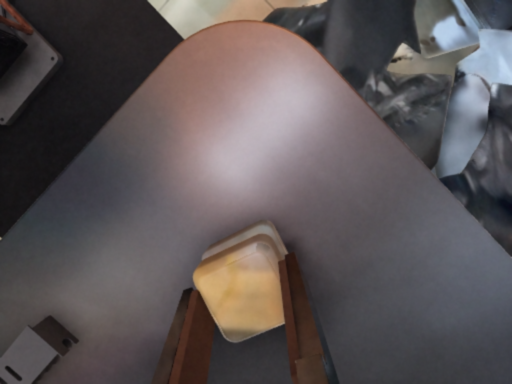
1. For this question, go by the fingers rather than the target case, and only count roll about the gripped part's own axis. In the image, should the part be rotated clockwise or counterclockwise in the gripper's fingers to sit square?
clockwise
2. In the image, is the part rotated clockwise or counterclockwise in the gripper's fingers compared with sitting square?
counterclockwise
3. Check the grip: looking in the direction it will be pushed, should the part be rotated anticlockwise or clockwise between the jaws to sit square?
It should be rotated clockwise between the jaws.
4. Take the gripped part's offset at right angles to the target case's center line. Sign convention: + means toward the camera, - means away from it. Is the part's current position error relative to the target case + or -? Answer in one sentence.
The error is -.
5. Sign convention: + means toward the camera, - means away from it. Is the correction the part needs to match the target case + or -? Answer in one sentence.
The correction is +.
